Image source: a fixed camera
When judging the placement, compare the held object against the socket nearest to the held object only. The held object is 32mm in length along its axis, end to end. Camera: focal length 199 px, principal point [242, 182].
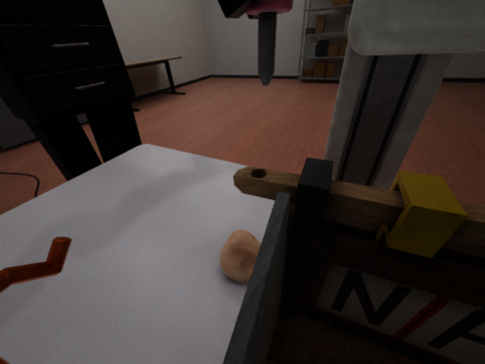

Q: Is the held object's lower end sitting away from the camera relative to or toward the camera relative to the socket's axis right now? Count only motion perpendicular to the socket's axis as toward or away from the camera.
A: away
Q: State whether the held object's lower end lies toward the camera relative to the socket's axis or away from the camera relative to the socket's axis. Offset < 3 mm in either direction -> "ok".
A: away
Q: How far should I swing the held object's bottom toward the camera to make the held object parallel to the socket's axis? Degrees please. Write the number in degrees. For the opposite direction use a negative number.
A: -1.1
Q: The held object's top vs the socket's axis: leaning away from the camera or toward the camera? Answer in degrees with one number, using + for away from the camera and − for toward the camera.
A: 1.1
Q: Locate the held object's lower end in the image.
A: [265, 85]
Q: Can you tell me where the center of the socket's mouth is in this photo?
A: [258, 173]
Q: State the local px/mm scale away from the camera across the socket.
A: 1.3
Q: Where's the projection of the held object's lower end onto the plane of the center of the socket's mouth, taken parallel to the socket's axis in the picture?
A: [264, 165]
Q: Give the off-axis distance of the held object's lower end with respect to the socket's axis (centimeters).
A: 0.64
